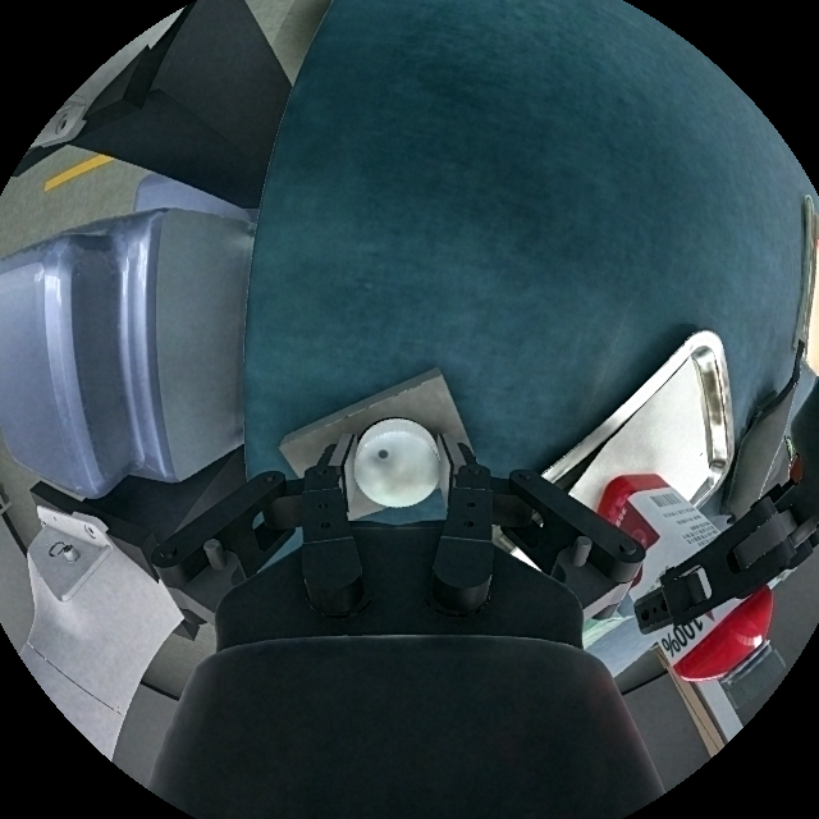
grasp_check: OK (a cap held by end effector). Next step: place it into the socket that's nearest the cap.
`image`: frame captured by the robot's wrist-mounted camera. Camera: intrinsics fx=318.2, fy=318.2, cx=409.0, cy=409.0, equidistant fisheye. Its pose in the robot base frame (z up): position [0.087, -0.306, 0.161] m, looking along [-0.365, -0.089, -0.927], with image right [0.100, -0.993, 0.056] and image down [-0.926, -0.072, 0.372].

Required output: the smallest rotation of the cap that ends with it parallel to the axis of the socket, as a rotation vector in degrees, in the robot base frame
[1, -5, 0]
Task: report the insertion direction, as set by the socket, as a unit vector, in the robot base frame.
[0.00, 0.00, -1.00]
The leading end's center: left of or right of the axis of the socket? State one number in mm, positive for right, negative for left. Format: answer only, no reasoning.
+0.6
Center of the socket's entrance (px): (395, 454)
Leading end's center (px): (397, 456)
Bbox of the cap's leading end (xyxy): [357, 417, 437, 490]
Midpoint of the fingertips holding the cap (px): (397, 456)
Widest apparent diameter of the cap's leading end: 80 px
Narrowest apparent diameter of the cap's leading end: 72 px
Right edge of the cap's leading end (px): (437, 454)
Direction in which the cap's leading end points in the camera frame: [-0.05, -0.30, 0.95]
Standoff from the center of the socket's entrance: 2.7 mm
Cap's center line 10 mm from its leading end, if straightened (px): (397, 466)
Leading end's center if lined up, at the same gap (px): (396, 456)
